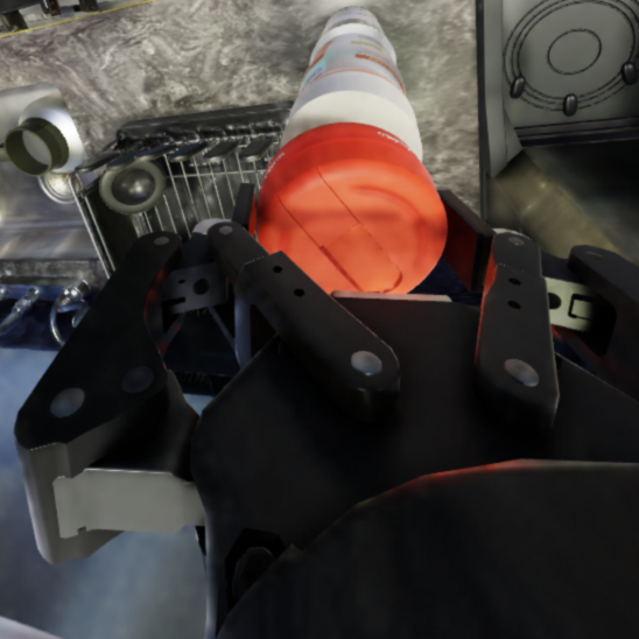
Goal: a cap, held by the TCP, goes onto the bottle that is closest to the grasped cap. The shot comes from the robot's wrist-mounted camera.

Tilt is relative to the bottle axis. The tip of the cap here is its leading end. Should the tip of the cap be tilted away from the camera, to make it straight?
Yes

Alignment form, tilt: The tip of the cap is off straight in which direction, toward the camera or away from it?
The tip is off straight by 3° toward the camera.

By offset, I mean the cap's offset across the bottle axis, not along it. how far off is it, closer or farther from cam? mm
farther, 12.8 mm

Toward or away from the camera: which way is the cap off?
Away from the camera

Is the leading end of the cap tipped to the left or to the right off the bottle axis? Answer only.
Left

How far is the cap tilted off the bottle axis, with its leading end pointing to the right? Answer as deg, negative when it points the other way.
-10

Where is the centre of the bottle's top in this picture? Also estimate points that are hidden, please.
(347, 159)

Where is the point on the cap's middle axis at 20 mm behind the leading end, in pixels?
(347, 227)

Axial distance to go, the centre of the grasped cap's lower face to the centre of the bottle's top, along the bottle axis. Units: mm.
12.1 mm

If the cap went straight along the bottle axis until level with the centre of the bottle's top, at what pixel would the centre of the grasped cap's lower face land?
(340, 182)

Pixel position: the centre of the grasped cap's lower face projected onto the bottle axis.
(346, 172)
